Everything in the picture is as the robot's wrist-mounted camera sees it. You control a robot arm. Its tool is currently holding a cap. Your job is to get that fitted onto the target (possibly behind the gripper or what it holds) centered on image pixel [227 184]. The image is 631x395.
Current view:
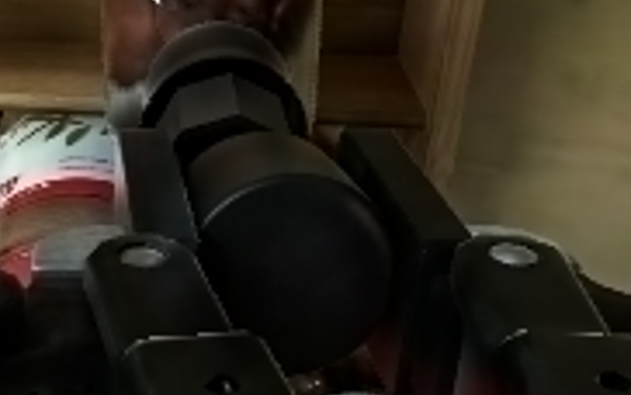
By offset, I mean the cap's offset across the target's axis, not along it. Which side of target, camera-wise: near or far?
Far.
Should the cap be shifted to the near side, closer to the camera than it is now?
Yes
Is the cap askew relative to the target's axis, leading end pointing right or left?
left
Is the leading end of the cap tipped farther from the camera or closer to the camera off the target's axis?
farther
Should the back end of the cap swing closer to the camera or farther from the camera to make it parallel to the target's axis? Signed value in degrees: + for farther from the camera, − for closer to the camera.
7
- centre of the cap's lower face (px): [257, 223]
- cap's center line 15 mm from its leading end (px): [280, 265]
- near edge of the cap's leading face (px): [241, 133]
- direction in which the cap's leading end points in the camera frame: [-0.03, -0.36, 0.93]
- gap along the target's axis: 9 mm
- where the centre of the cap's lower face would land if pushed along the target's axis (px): [252, 193]
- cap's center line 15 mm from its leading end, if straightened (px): [268, 279]
